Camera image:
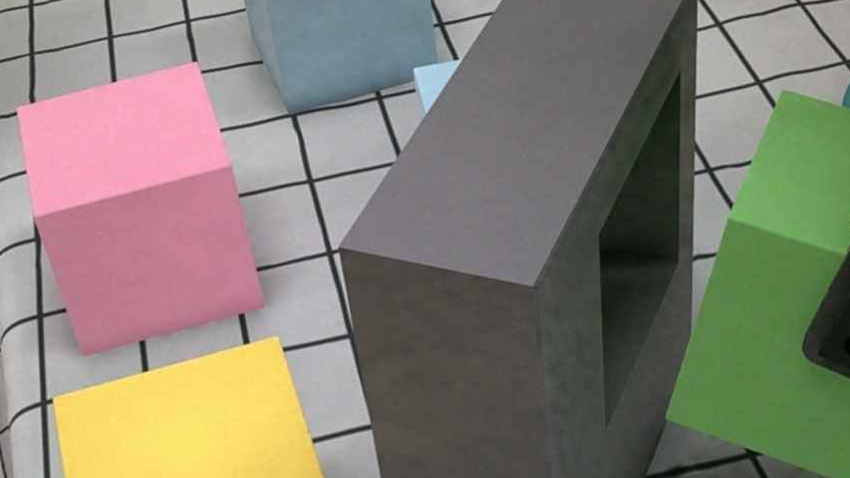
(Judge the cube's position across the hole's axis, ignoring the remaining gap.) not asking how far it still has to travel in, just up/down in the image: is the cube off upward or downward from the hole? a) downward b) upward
b
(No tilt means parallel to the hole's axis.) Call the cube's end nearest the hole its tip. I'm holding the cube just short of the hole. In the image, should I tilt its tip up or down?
Down
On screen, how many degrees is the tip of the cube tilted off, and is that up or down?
8°, up
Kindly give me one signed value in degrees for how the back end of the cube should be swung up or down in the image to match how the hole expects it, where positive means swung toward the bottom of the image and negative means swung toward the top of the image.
-8°
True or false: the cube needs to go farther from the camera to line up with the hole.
False
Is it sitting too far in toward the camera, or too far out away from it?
Too far out away from it
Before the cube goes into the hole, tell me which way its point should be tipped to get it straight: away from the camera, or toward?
Away
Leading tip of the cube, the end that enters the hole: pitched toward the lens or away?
Toward the lens
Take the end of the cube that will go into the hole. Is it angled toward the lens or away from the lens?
Toward the lens
